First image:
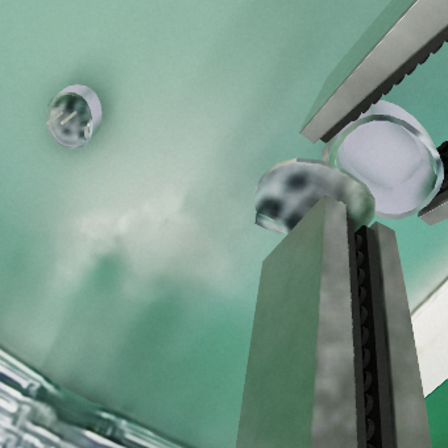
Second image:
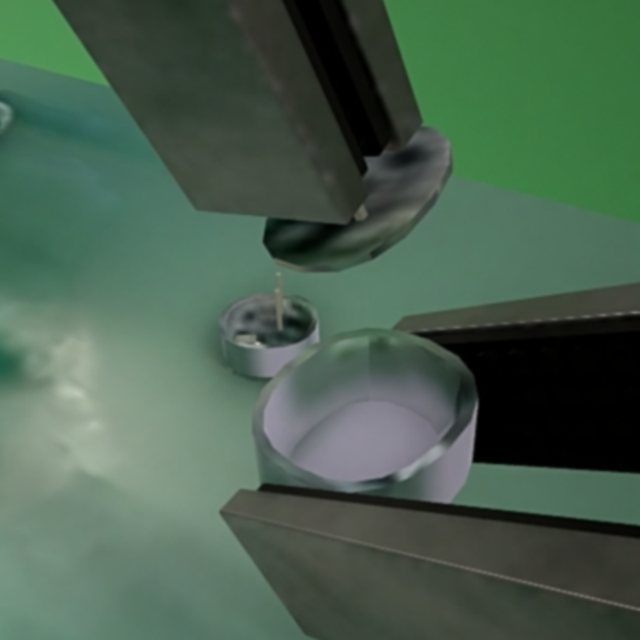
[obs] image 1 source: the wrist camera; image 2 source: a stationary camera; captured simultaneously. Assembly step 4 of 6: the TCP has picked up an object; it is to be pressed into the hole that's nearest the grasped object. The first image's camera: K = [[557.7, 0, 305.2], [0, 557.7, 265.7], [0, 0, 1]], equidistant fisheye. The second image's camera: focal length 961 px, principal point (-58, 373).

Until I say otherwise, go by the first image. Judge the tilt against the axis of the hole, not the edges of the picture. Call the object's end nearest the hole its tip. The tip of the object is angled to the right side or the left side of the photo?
It is angled to the right side.

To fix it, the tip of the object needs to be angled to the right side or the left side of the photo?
It needs to be angled to the left side.

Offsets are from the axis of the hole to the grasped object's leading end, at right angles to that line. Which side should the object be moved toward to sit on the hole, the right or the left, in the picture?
right

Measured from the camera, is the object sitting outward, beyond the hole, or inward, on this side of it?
Inward

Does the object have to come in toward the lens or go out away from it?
out

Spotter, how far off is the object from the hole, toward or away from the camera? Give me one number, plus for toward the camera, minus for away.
+3.0 mm

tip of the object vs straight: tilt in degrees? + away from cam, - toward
-18.4°
